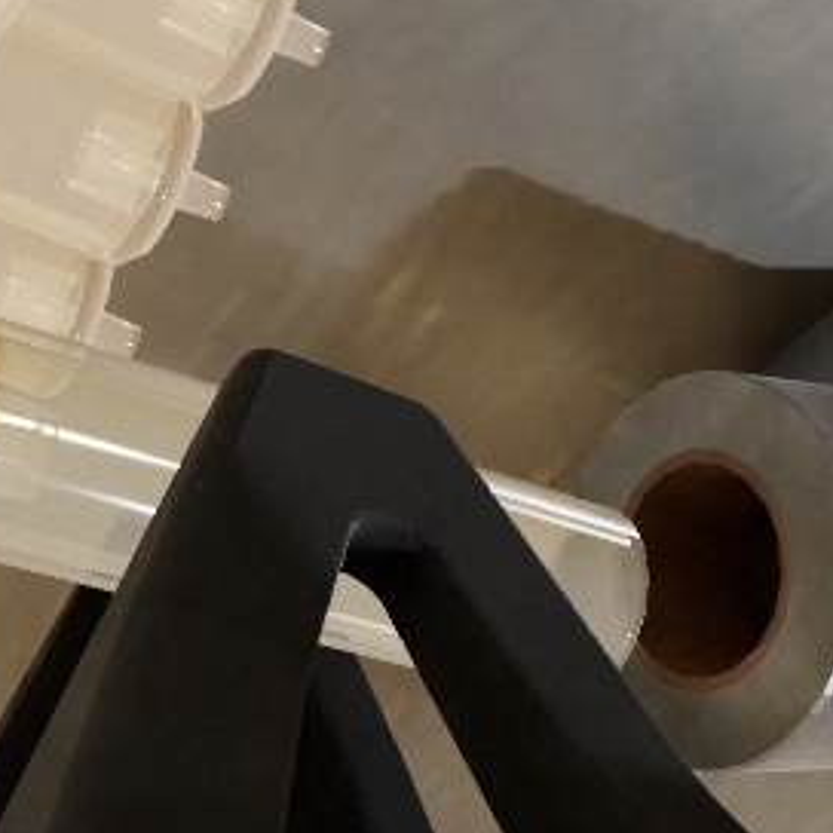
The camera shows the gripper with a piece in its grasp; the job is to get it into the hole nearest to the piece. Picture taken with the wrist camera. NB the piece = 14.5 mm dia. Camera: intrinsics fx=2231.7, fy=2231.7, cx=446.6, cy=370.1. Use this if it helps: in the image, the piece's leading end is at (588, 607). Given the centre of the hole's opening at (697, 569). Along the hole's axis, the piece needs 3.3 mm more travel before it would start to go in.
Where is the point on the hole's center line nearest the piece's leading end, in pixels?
(665, 568)
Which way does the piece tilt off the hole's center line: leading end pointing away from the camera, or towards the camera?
towards
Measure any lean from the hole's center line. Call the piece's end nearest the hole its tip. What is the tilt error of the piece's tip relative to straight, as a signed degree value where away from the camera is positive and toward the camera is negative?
-10°
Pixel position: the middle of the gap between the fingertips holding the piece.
(273, 463)
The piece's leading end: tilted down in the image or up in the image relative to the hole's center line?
down
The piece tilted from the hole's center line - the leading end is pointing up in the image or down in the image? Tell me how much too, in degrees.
down, 11°
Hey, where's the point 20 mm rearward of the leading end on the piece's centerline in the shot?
(351, 540)
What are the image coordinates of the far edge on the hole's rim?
(620, 567)
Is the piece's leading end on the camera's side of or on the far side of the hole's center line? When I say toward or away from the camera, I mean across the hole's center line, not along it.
far side
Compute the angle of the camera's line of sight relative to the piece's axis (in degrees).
55°
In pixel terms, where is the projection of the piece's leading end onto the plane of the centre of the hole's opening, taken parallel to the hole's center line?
(621, 609)
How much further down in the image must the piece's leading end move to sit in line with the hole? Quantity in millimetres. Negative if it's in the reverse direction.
-3.0
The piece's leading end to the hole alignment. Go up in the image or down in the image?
up
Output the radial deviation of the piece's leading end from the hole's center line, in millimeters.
7.9 mm
